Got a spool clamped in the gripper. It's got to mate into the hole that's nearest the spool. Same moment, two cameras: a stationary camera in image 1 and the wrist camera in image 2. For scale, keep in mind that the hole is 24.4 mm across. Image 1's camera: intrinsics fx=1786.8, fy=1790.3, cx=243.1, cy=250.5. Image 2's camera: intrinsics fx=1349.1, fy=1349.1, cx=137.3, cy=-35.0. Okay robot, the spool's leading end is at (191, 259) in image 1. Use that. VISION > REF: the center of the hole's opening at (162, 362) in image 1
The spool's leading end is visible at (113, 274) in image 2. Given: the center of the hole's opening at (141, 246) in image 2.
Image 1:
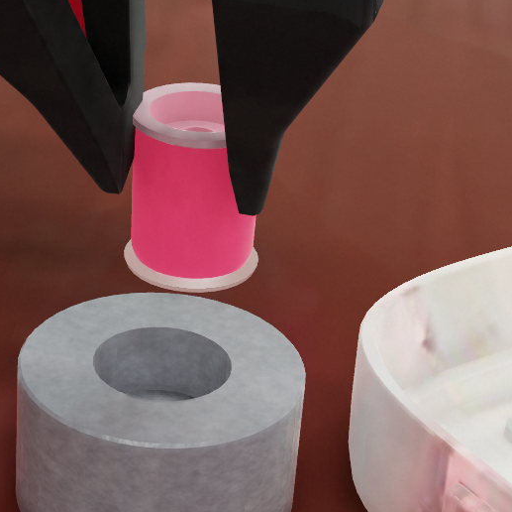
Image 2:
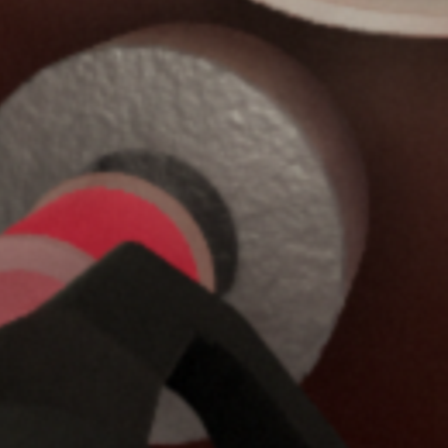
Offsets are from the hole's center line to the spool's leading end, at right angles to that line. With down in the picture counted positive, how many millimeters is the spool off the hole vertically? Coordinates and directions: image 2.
-3 mm
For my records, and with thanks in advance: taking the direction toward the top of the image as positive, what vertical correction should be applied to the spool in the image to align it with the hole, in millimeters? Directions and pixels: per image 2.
-3 mm
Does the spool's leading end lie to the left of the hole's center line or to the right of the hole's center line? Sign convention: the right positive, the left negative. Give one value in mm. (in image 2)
3
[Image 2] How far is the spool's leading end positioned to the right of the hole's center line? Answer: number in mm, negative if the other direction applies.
3
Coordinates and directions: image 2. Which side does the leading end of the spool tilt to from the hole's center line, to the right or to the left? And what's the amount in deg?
0°
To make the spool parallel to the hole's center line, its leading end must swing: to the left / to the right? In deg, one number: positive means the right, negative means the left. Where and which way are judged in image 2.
0
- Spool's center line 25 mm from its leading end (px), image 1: (199, 125)
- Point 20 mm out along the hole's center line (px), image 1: (168, 263)
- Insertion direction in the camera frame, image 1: [-0.07, 0.88, 0.47]
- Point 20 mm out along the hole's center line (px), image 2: (93, 293)
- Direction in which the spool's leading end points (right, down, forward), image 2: [0.27, -0.06, 0.96]
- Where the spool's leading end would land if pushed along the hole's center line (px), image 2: (163, 225)
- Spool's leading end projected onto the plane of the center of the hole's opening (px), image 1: (183, 367)
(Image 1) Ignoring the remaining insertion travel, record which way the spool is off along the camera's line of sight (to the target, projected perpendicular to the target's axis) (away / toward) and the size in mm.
Toward, 1 mm
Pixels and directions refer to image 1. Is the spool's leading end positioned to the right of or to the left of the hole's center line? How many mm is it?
Right, 4 mm
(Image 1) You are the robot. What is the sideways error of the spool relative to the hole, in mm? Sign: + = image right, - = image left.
+4 mm
